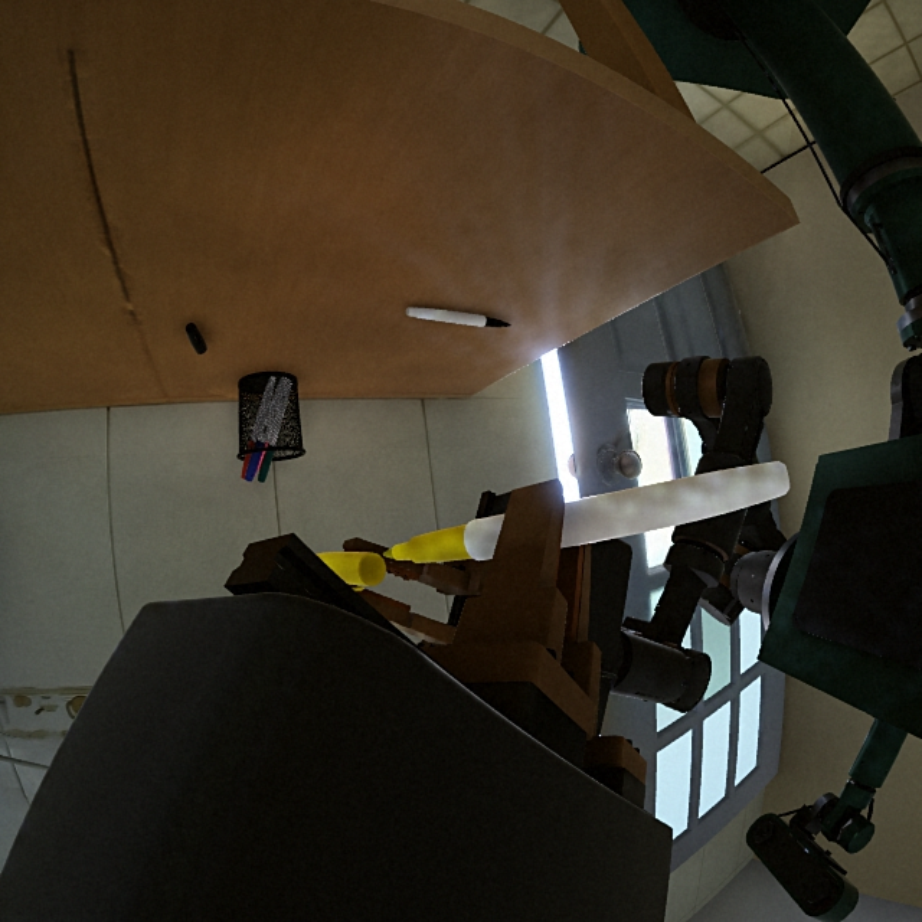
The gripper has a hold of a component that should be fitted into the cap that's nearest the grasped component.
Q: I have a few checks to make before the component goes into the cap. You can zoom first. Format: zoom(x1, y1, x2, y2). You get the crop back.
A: zoom(280, 450, 480, 650)
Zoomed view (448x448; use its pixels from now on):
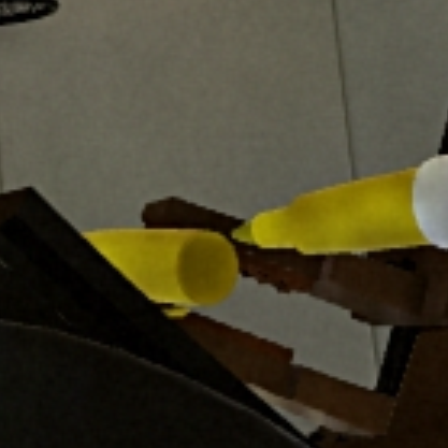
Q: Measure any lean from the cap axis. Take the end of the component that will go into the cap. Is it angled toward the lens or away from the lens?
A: Toward the lens
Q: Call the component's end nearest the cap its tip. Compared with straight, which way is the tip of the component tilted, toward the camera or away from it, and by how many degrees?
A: Toward the camera, 12°
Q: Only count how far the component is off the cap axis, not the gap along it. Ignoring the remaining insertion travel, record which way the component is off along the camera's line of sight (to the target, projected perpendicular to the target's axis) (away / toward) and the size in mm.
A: Toward, 11.5 mm
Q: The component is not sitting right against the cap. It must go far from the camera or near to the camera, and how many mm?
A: Far from the camera, by 11.5 mm.
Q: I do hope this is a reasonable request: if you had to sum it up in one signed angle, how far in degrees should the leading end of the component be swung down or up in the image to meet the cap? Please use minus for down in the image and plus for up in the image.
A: +7°
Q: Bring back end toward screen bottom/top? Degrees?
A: Toward screen bottom, 7°
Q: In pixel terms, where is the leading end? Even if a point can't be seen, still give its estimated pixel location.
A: (233, 235)
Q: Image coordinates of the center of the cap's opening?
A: (207, 268)
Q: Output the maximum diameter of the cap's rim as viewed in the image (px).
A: 66 px
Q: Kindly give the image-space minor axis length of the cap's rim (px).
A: 55 px
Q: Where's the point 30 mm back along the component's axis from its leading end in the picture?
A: (398, 210)
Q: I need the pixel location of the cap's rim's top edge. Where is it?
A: (208, 235)
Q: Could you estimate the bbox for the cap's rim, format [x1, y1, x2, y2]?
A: [179, 235, 234, 301]
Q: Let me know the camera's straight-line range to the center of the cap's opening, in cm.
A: 18.8 cm
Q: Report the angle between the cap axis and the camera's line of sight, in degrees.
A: 33°
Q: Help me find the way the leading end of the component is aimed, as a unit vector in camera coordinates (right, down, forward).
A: [-0.83, 0.23, 0.52]
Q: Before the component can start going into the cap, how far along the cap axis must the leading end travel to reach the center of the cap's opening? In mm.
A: 24.4 mm
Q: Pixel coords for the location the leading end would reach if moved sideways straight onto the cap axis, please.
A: (293, 273)
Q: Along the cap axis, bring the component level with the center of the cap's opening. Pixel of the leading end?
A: (152, 233)
